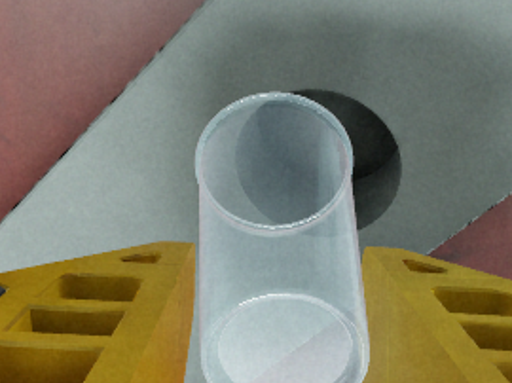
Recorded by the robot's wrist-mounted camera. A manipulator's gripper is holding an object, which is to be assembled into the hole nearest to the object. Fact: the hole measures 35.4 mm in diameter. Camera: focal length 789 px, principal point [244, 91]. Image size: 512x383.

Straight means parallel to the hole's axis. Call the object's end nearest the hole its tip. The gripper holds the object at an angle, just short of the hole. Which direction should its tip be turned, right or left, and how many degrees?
Right, 12 degrees
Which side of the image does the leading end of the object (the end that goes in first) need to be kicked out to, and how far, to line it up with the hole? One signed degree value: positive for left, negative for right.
-12°
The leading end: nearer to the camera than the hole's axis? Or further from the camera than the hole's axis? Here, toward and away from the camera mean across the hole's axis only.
nearer
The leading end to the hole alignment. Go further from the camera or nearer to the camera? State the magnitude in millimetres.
further, 2.7 mm
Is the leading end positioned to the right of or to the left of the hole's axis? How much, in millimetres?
left, 8.6 mm
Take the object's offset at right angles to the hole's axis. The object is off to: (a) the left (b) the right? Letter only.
a
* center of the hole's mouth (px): [316, 166]
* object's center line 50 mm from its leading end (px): [283, 334]
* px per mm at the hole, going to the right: 4.7
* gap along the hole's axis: 8.8 mm
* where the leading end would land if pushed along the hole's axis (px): [281, 143]
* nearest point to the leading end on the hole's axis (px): [311, 187]
